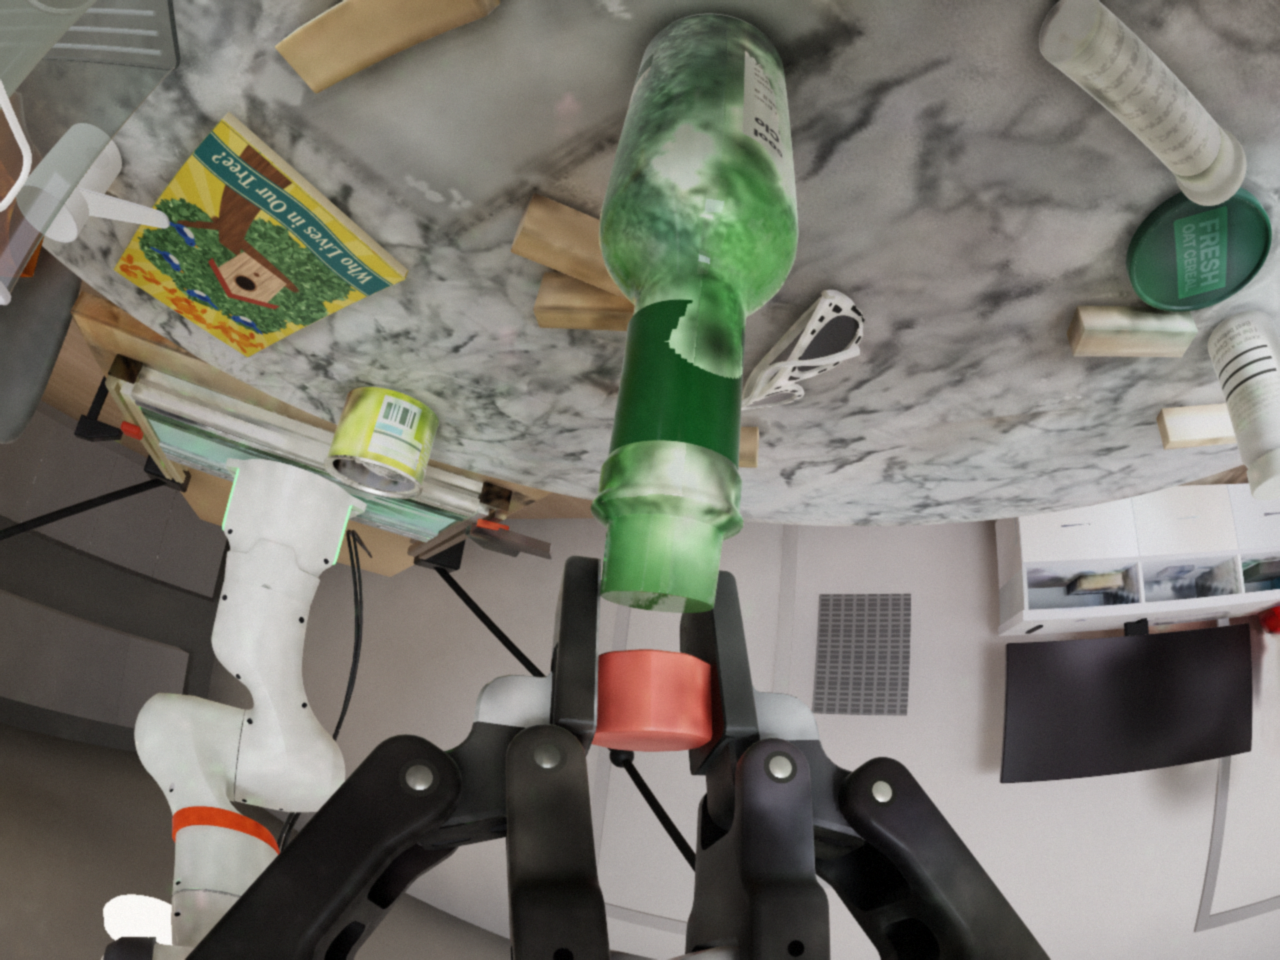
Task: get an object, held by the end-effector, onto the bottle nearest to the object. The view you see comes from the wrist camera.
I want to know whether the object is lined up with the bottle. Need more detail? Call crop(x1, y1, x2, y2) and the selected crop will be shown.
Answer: crop(540, 560, 760, 780)
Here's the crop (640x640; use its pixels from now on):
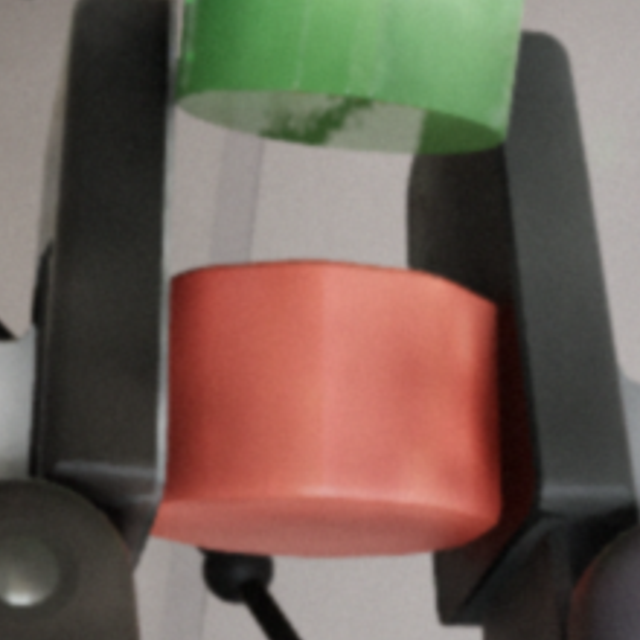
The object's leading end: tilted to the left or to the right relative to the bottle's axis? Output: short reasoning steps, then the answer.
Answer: Leading end at (314, 315)
10 mm back along its center line: (309, 464)
If it were straight, that would be at (295, 466)
The difference has a component of 13.5 px to the right
At about 15.86 px/mm, that's 13.5 / 15.86 = 0.9 mm
Its back end leans asin(0.9 / 10) = 5° that way, so its leading end points to the left
Final answer: Left
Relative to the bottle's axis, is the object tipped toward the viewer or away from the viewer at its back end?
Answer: Toward
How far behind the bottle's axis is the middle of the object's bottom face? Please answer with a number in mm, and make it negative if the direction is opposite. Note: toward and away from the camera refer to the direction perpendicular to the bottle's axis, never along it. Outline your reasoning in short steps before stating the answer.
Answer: Leading end at (314, 315), bottle at (339, 125)
Gap along the axis ≈ 11.2 mm
Pushed straight on, it lands at (334, 146)
Its miss has a component of 21.5 px away from the viewer
Scale that way ≈ 2.44 px/mm
Offset = 21.5 / 2.44 = 8.8 mm
Final answer: 8.8
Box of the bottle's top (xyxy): [173, 89, 505, 155]
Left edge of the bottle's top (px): (171, 105)
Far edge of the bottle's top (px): (336, 150)
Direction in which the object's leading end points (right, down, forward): [0.03, -0.82, 0.58]
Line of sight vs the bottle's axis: 81°
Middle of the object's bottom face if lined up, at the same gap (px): (318, 308)
